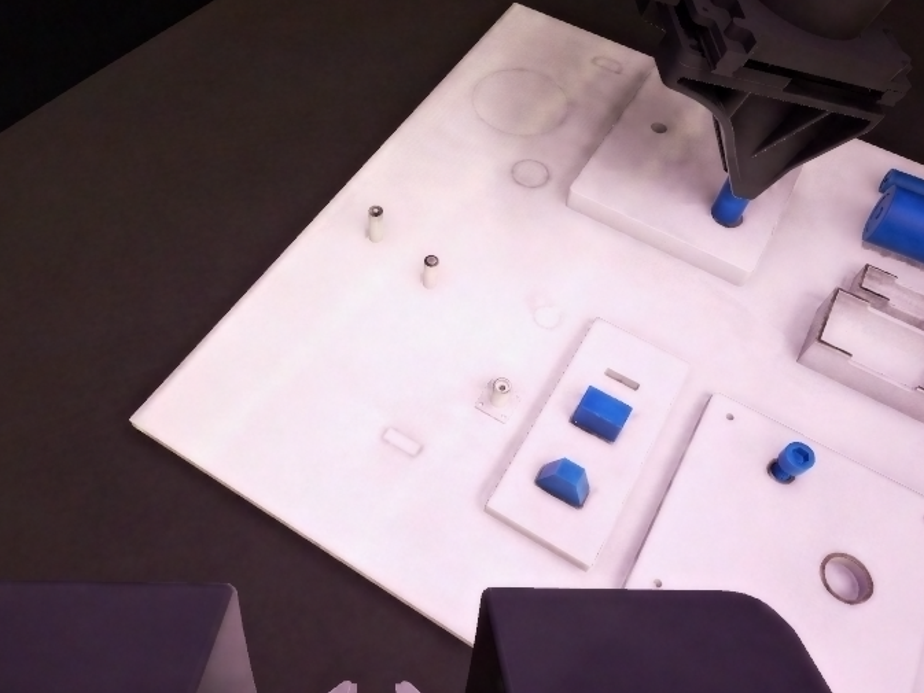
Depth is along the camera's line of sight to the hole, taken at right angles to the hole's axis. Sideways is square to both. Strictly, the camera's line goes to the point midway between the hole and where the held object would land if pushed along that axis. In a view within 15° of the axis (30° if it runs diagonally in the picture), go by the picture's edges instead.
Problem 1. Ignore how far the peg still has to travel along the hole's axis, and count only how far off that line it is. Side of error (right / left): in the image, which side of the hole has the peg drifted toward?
Left
